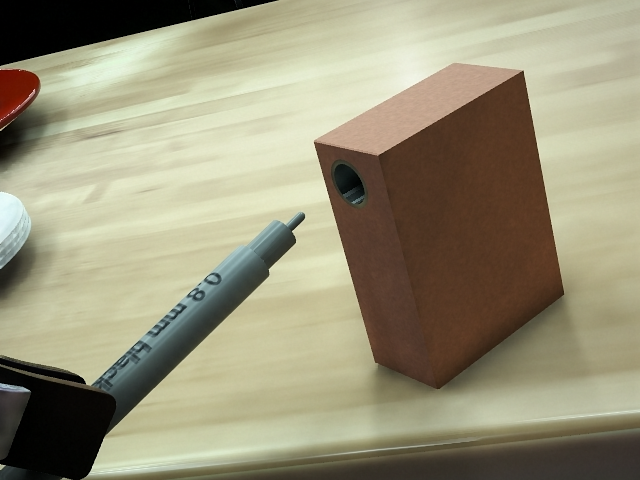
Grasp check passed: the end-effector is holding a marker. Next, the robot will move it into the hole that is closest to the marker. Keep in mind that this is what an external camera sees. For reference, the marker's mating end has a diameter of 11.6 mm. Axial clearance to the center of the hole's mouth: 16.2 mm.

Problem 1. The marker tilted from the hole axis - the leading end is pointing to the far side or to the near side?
Near side
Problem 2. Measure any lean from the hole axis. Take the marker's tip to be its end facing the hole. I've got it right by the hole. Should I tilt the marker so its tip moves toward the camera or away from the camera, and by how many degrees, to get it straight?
Tip away from the camera, 4°
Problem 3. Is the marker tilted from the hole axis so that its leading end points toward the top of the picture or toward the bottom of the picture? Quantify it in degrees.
12° up
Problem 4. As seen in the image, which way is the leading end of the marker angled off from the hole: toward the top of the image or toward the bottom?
top
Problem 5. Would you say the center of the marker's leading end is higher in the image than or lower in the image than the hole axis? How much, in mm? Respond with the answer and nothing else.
0.6 mm lower
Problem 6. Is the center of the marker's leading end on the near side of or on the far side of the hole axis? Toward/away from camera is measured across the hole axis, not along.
Far side
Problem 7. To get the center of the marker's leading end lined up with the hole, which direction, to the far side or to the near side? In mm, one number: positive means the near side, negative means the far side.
2.4
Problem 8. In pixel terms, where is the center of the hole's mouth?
[349, 184]
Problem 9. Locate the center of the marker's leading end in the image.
[303, 213]
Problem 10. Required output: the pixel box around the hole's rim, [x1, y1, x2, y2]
[334, 164, 364, 204]
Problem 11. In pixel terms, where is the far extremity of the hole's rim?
[339, 190]
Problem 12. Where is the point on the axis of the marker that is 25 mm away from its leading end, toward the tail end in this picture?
[242, 271]
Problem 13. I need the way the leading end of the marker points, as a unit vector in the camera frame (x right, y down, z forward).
[0.65, -0.64, 0.41]
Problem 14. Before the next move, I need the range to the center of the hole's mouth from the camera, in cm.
31.5 cm
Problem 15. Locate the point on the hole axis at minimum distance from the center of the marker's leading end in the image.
[306, 209]
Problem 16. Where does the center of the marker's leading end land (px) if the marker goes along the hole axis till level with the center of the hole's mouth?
[346, 188]
